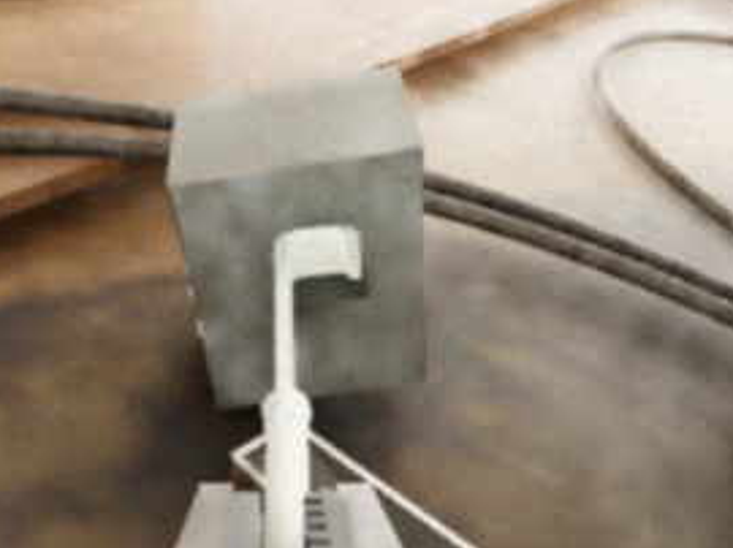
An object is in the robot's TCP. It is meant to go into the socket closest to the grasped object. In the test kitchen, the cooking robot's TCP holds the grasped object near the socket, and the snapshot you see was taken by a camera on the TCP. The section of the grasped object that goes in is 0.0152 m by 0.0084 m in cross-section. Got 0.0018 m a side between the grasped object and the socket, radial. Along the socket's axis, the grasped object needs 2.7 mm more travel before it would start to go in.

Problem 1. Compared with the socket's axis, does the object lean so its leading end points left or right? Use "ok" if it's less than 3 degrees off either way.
ok
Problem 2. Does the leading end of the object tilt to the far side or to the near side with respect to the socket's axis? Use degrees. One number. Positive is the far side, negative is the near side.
+8
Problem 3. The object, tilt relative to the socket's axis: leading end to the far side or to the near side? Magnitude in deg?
8 degrees to the far side
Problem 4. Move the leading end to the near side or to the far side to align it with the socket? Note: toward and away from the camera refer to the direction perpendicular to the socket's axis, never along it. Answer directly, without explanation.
Far side
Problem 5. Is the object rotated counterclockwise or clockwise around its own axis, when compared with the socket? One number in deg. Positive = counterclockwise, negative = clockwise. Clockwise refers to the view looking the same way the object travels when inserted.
-1
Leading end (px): [317, 249]
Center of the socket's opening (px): [321, 275]
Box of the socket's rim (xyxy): [269, 238, 370, 310]
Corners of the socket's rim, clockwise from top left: [269, 252], [367, 238], [370, 296], [277, 310]
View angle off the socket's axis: 28 degrees
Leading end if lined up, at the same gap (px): [321, 282]
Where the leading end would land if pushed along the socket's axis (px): [316, 242]
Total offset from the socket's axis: 7 mm
